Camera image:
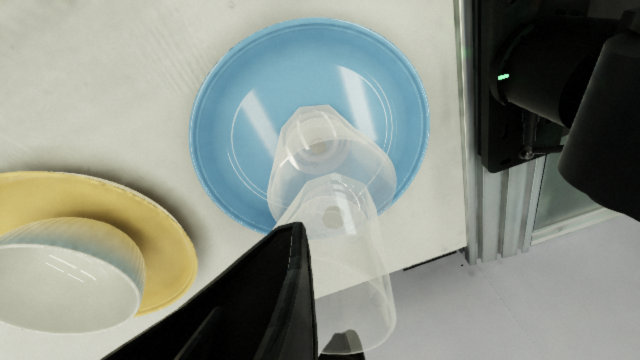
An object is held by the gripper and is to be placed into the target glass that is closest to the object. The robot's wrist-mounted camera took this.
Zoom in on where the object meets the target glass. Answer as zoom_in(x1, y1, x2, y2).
zoom_in(240, 80, 520, 360)
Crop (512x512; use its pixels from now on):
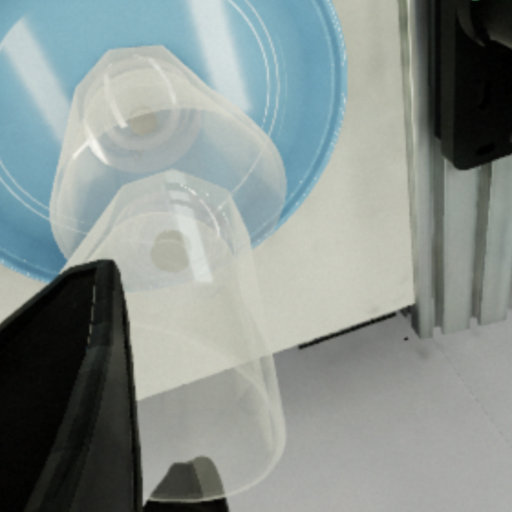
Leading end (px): [176, 229]
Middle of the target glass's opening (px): [171, 212]
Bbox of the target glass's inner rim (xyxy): [56, 109, 280, 291]
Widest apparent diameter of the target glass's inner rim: 228 px
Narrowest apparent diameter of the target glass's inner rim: 177 px
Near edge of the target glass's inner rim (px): [140, 115]
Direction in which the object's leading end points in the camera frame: [0.19, -0.52, 0.84]
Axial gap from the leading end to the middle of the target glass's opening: 8 mm
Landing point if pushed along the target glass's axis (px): [171, 214]
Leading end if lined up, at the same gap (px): [175, 226]
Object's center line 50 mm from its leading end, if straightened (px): [217, 358]

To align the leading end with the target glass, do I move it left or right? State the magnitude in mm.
0 mm

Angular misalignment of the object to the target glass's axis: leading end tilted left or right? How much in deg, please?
Right, 18°

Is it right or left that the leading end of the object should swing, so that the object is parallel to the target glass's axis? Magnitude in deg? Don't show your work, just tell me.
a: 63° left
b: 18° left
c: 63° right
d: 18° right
b

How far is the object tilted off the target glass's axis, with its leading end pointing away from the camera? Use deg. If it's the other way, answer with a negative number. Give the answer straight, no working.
8
